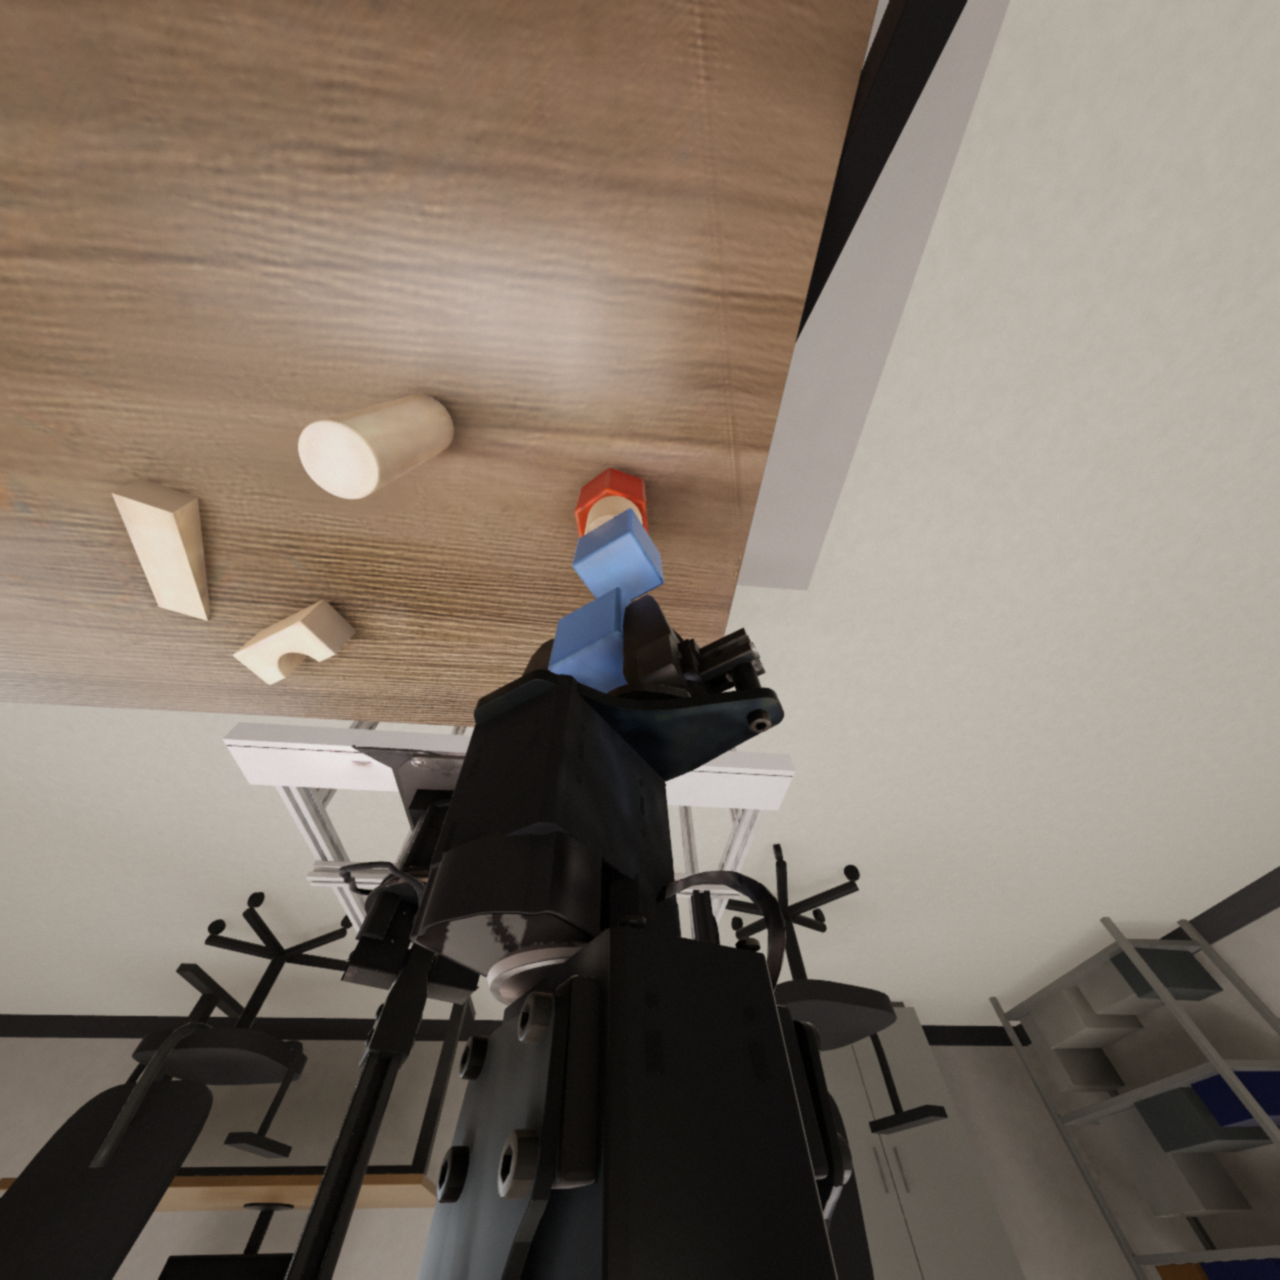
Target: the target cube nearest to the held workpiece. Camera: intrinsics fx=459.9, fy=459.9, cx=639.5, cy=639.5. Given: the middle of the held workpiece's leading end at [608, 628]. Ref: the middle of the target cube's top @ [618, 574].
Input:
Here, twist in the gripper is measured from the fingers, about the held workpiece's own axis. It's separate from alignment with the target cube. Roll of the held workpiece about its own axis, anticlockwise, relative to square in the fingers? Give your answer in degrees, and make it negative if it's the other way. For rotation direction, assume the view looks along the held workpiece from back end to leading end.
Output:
0
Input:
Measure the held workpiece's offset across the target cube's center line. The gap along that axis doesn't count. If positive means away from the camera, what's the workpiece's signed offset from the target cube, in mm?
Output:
+12.4 mm
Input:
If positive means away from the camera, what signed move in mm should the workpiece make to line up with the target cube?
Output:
-12.4 mm
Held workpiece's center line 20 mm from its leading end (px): [607, 660]
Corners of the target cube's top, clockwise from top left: [570, 565], [631, 530], [665, 583], [607, 614]
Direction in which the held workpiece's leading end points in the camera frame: [-0.02, -0.59, 0.81]
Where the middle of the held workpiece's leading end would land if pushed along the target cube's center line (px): [610, 600]
